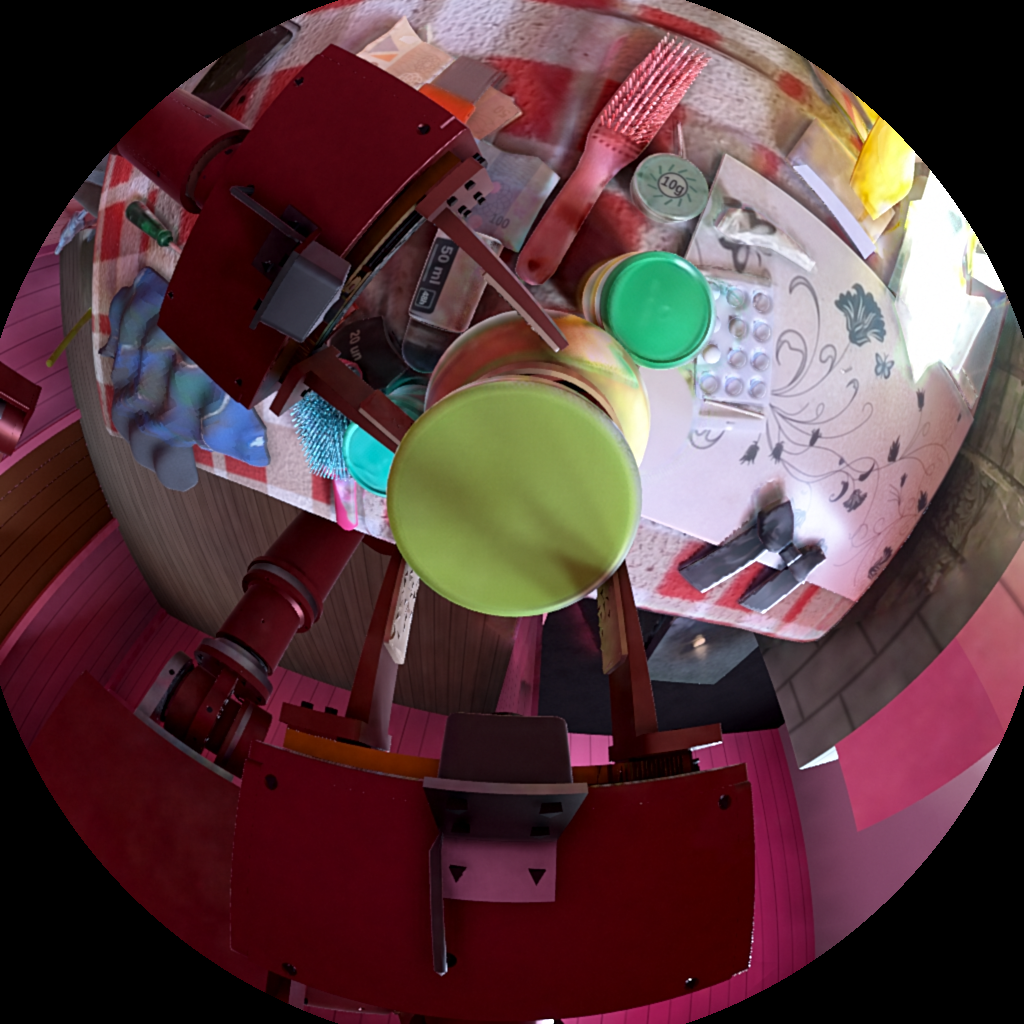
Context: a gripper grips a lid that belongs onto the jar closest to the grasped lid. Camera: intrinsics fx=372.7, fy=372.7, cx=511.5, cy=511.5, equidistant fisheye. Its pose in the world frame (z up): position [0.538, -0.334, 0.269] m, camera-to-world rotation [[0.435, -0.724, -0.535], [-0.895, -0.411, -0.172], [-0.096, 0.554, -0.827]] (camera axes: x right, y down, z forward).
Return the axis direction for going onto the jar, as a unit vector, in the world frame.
[0.00, 0.00, -1.00]

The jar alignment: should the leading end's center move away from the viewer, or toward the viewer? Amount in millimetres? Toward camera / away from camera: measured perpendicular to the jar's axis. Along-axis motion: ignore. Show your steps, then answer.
Leading end at (514, 496), jar at (532, 463)
Gap along the axis ≈ 25.0 mm
Pushed straight on, it lands at (519, 464)
Its miss has a component of 3.4 px away from the viewer
Scale that way ≈ 2.18 px/mm
Offset = 3.4 / 2.18 = 1.6 mm
So: 1.6 mm toward

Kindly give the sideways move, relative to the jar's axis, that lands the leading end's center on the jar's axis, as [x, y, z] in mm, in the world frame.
[3.1, -4.0, 0.0]

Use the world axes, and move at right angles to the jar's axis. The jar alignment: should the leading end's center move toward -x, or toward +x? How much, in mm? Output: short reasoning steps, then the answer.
Move to the right ≈ 4.8 mm, along [0.34, -0.94, 0.00]
Move away from the viewer ≈ -1.6 mm, along [-0.94, -0.34, 0.00]
x: 4.8 × 0.34 + -1.6 × -0.94 = 3.1 mm
So: 3.1 mm +x

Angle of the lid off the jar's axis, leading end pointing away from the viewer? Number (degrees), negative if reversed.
10

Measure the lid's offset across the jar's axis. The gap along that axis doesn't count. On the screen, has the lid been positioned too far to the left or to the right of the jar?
It has been positioned too far to the left.

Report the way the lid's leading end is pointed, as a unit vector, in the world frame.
[-0.18, 0.01, -0.98]

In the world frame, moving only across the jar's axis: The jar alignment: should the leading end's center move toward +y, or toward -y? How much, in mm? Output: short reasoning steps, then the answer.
Move to the right ≈ 4.8 mm, along [0.34, -0.94, 0.00]
Move away from the viewer ≈ -1.6 mm, along [-0.94, -0.34, 0.00]
y: 4.8 × -0.94 + -1.6 × -0.34 = -4.0 mm
So: 4.0 mm -y

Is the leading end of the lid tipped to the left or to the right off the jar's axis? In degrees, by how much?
4 degrees left

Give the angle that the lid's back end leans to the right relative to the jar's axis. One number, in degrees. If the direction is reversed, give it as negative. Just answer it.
4
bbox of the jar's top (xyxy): [438, 368, 627, 538]
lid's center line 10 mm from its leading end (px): (514, 507)
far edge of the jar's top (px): (520, 538)
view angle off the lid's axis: 22 degrees
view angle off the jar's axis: 26 degrees
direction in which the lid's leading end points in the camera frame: [0.01, -0.41, 0.91]
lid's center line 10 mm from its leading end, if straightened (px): (511, 512)
